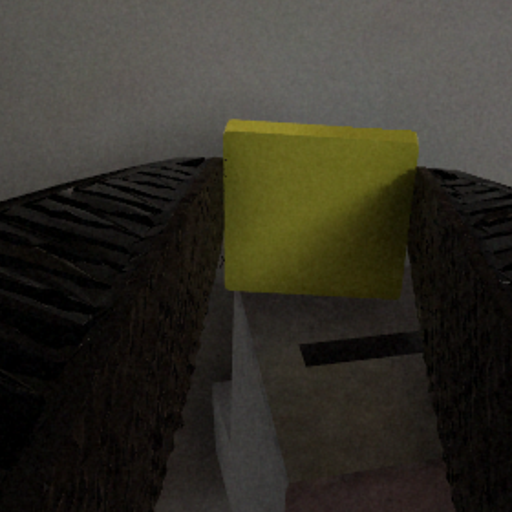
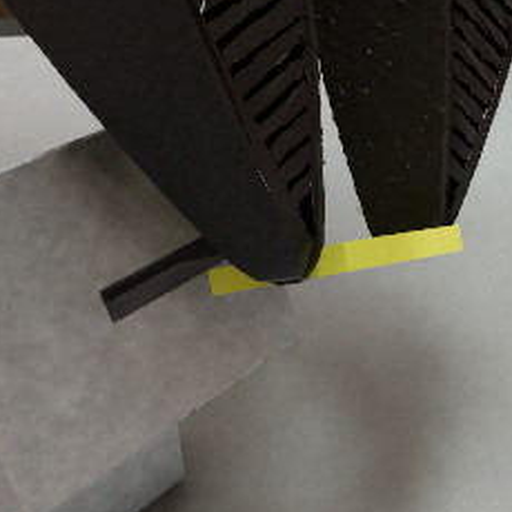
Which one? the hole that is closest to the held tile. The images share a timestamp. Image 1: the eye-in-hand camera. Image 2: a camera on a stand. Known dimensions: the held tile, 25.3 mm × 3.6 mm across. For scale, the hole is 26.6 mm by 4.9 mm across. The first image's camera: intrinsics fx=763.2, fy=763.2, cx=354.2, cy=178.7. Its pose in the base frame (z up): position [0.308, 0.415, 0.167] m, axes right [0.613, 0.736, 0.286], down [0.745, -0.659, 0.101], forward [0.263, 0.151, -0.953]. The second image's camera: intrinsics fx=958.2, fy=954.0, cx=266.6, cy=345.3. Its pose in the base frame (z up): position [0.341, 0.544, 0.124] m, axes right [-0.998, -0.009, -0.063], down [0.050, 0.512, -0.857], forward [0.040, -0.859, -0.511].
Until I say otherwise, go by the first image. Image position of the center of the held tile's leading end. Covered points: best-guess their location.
[313, 287]

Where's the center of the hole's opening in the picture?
[389, 345]

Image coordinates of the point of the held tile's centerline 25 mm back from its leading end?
[322, 132]

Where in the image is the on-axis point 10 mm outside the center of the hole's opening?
[397, 290]

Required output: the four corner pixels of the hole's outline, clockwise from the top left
[298, 344], [465, 325], [478, 345], [305, 367]

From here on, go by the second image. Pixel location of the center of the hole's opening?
[174, 270]

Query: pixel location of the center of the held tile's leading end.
[271, 272]

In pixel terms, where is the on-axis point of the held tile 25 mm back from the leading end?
[407, 246]

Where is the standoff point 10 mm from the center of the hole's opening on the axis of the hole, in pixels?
[219, 261]

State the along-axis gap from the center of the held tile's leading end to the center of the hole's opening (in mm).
7.4 mm

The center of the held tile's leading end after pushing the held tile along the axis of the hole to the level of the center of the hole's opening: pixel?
[237, 278]

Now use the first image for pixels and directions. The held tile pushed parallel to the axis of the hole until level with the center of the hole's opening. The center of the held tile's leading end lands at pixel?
[310, 328]

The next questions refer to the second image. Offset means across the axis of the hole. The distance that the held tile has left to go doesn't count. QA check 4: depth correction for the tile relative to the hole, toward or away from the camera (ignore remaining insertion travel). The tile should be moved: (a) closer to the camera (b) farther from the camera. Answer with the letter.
a

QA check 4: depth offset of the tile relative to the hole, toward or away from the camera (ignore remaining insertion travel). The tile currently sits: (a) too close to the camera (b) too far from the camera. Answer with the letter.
b

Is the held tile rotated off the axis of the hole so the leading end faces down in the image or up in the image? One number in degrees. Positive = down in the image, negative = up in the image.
1

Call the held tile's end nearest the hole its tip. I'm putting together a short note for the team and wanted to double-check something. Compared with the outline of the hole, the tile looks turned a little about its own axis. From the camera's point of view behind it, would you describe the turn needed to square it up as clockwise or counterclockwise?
Counterclockwise

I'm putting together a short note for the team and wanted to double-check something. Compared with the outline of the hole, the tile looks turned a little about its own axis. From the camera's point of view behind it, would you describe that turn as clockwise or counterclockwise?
Clockwise

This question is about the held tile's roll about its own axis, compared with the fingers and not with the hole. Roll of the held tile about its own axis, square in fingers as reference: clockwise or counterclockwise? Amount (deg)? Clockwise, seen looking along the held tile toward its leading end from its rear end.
Clockwise, 1°

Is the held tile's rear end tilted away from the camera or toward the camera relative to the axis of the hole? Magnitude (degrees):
Away, 1°
